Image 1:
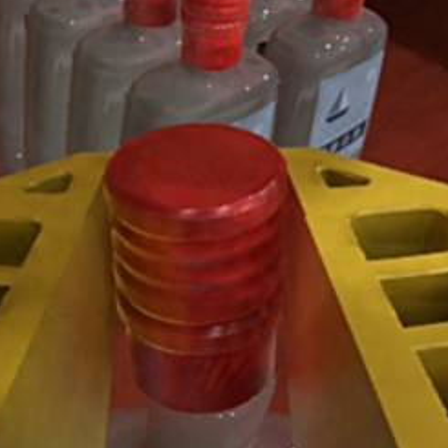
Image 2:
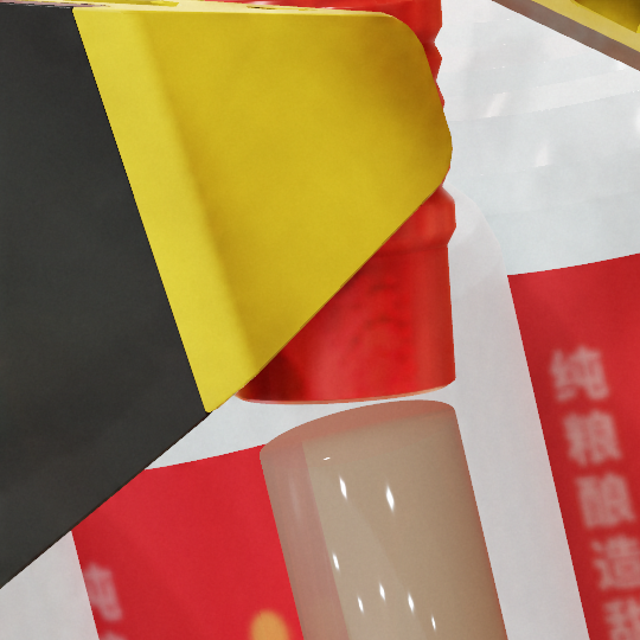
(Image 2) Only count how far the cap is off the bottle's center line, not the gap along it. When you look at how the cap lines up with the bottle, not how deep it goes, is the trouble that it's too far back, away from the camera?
Yes
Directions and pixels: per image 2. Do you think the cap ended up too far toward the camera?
No
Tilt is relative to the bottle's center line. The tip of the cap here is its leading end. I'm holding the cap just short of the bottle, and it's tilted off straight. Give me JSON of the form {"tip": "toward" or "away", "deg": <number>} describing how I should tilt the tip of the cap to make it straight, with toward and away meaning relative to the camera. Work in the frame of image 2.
{"tip": "away", "deg": 8}
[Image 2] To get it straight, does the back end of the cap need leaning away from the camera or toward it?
Toward the camera
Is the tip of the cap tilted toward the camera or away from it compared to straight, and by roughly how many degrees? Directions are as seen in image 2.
Toward the camera, 8°
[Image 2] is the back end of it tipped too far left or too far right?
right
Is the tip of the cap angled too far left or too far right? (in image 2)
Too far left
